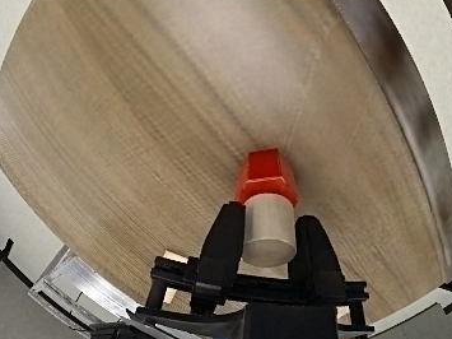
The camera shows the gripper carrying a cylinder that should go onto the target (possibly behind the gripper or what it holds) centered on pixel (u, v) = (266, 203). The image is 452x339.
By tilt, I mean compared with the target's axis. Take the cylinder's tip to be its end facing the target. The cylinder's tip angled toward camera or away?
toward
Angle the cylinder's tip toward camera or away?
away
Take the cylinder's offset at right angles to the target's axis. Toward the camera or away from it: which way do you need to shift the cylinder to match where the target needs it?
Away
